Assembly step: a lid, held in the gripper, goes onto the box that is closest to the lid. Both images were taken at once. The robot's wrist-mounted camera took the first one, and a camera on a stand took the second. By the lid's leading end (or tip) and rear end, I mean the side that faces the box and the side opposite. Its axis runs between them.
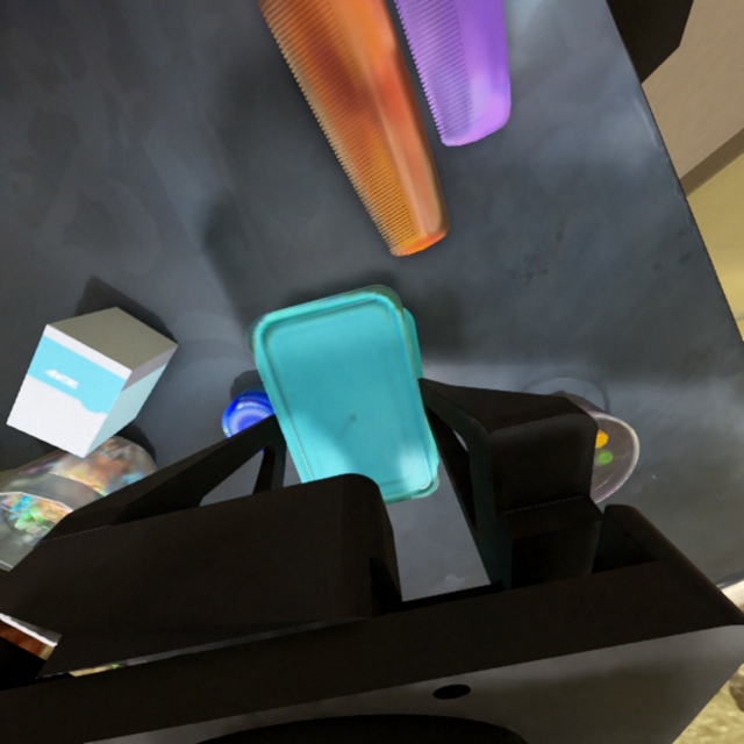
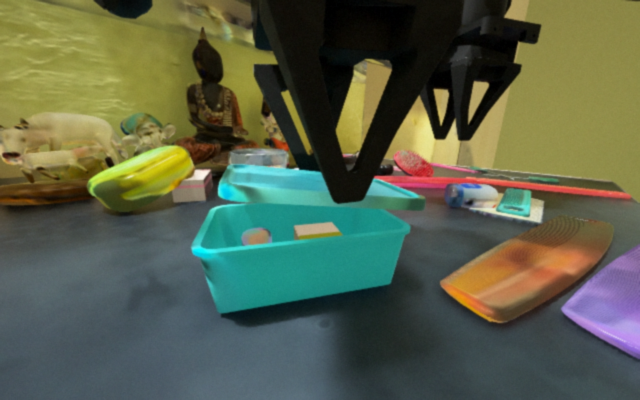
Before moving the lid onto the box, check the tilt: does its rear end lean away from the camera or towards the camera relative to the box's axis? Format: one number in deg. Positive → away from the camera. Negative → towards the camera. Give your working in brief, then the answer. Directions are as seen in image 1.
If it were straight, the lid would be seen about 32° from end-on
It's seen about 25° from end-on
Its rear end leans 32 - 25 = 7° towards the camera, so its leading end points away from the camera
Answer: -7
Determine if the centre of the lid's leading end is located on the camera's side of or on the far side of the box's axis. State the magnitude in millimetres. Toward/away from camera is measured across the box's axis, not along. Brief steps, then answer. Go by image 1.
Image 1: leading end at (352, 411), box at (367, 413)
Image 2: leading end at (319, 189), box at (302, 216)
Let g be the gap along the axis, d the offset away from image 1's camera, and s the offset to the right in image 1
s ≈ -7.8 mm
In image 1 it looks -1.4 mm out along the axis: 0.54 g + 0.84 d + 0.04 s = -1.4
In image 2 it looks 15.8 mm out along the axis: 0.94 g + 0.01 d - 0.35 s = 15.8
Solving: g = 14.0 mm, d = -10.3 mm
Answer: camera's side, 10.3 mm
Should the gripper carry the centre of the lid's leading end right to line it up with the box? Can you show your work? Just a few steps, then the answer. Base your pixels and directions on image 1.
Leading end at (352, 411), box at (367, 413)
Gap along the axis ≈ 14.1 mm
Pushed straight on, it lands at (352, 397)
Its miss has a component of 14.3 px left
Scale that way ≈ 1.84 px/mm
Offset = 14.3 / 1.84 = 7.8 mm
Answer: yes
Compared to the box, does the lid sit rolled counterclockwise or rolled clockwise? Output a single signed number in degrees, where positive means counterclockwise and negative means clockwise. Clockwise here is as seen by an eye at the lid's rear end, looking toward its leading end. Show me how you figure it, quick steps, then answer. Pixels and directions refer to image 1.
Across its leading end, its midline runs from (284, 427) to (421, 394)
Matched to the box, that would run from (284, 426) to (421, 395)
So it's rolled about 1° counterclockwise
Answer: +1
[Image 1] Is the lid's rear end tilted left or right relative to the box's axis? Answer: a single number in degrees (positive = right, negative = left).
-2
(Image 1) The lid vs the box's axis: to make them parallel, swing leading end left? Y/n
yes
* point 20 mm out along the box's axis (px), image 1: (368, 435)
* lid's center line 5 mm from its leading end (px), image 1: (351, 415)
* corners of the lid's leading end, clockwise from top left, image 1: (243, 319), (395, 279), (440, 485), (318, 513)
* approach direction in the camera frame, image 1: [-0.05, -0.41, 0.91]
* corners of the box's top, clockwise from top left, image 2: (211, 205), (362, 196), (420, 230), (184, 256)
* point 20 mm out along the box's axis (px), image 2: (302, 182)
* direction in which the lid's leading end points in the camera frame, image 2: [-0.14, 0.96, 0.24]
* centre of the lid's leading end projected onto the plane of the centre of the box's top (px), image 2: (319, 211)
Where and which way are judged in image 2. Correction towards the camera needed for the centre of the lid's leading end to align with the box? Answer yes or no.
yes
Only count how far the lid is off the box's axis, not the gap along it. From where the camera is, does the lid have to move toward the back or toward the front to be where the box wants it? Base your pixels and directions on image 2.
front
